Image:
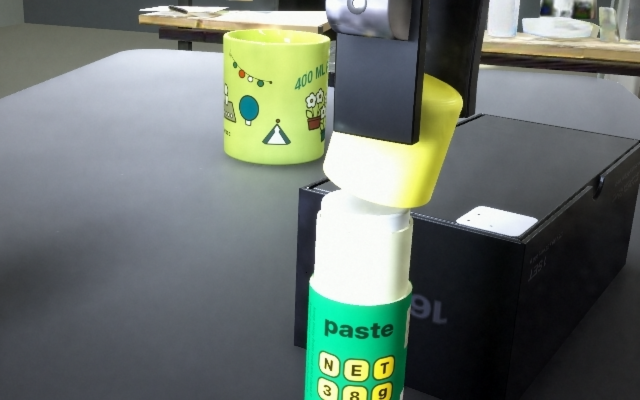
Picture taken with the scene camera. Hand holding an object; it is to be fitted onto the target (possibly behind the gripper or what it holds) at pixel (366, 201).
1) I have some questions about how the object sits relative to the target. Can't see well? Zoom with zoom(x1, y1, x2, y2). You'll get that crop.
zoom(250, 80, 470, 300)
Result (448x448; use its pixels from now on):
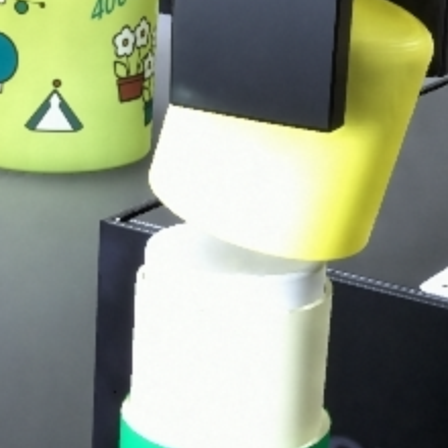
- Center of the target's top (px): (236, 246)
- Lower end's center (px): (258, 205)
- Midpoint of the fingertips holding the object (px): (315, 93)
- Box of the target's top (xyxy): [146, 218, 328, 277]
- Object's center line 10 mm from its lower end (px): (280, 138)
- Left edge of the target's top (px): (145, 240)
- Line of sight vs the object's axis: 68.1°
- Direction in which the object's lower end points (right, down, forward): [-0.25, 0.87, 0.41]
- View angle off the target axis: 71.4°
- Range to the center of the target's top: 22.6 cm
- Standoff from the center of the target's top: 0.0063 m
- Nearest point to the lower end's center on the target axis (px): (239, 202)
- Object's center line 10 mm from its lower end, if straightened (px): (263, 133)
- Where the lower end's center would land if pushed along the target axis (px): (255, 249)
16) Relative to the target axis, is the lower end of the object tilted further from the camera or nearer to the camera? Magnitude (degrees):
Further, 5.4°
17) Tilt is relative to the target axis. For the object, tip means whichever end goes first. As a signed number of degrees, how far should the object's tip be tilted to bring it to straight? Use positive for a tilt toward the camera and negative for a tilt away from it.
+5.4°
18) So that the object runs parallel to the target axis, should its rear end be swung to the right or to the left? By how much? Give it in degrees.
Left, 12.8°
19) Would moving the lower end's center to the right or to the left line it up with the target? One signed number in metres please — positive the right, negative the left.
-0.0026
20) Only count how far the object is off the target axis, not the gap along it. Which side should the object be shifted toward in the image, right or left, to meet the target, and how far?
Left, 2.6 mm
